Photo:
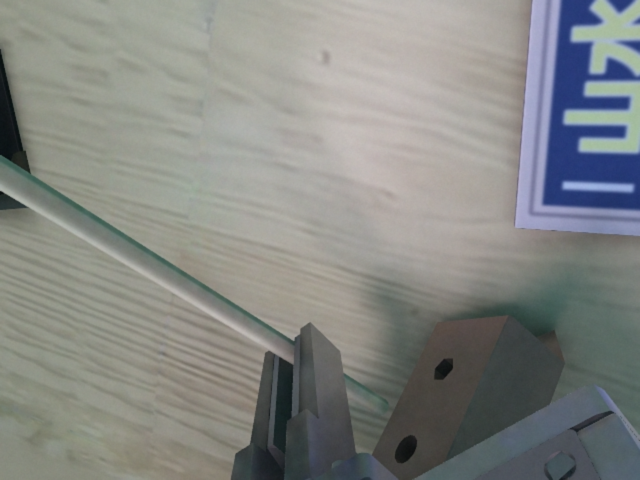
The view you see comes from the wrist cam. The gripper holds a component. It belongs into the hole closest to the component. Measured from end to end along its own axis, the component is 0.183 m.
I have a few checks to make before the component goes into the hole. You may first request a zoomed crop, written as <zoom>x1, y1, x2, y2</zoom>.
<zoom>290, 340, 430, 480</zoom>
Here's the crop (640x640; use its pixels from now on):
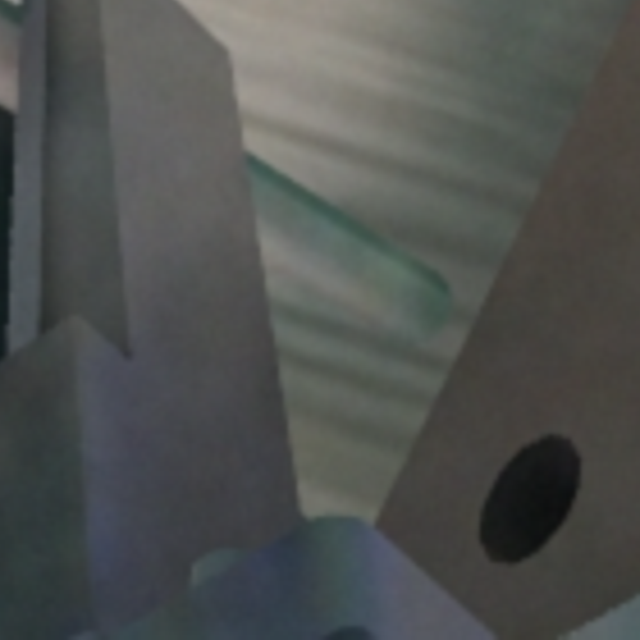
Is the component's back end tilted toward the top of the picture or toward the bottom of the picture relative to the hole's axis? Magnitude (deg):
4° down
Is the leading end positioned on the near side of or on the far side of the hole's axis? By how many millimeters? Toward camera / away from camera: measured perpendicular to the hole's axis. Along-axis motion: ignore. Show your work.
Leading end at (422, 309), hole at (529, 498)
Gap along the axis ≈ 12.2 mm
Pushed straight in, it lands at (529, 390)
Its miss has a component of 59.7 px to the far side
Scale that way ≈ 6.97 px/mm
Offset = 59.7 / 6.97 = 8.6 mm
Answer: 8.6 mm to the far side
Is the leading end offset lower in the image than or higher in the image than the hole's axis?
Higher
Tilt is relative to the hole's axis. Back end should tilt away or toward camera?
away
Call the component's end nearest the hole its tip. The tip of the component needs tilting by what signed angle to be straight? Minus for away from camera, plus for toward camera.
+23°
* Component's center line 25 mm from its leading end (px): (244, 200)
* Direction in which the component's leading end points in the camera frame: [0.60, 0.50, 0.62]
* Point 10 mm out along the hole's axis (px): (438, 431)
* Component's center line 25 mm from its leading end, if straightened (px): (194, 137)
